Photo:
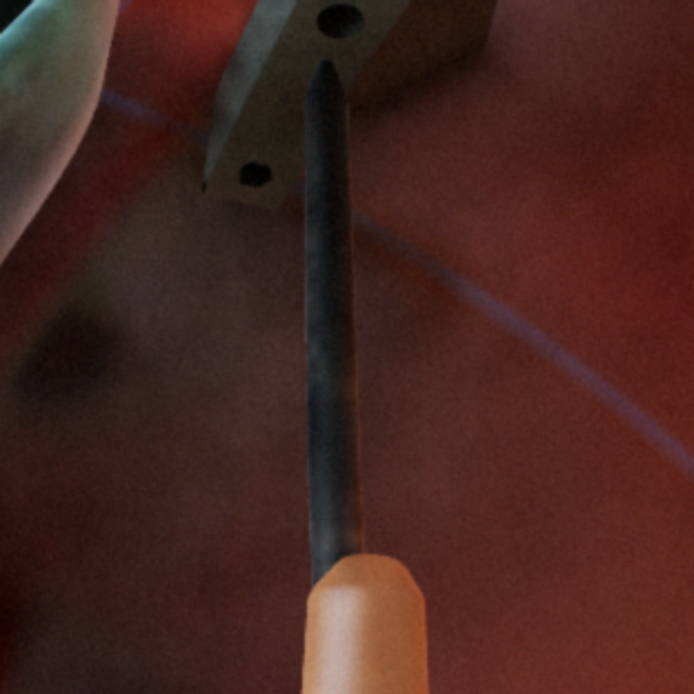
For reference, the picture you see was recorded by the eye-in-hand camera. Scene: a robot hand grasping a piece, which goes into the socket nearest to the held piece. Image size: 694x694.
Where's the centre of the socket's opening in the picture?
(340, 21)
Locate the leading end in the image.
(325, 64)
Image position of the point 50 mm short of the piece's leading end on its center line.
(325, 350)
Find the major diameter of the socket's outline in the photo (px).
48 px
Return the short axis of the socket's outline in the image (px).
34 px
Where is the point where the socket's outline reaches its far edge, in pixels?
(340, 39)
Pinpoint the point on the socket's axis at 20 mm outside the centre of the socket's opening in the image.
(341, 97)
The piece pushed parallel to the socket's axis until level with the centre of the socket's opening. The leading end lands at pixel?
(325, 53)
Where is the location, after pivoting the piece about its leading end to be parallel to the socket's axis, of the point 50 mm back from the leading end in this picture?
(324, 318)
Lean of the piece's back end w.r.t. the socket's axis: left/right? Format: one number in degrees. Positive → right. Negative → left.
0
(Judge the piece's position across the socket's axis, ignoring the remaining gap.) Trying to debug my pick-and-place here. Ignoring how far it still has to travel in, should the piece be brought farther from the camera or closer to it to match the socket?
Closer
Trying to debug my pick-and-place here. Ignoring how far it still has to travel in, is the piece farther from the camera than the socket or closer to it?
Farther
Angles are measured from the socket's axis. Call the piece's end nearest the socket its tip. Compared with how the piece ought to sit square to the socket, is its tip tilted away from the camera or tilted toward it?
Toward it
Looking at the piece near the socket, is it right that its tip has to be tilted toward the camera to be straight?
No
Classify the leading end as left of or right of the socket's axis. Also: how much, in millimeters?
left, 2 mm
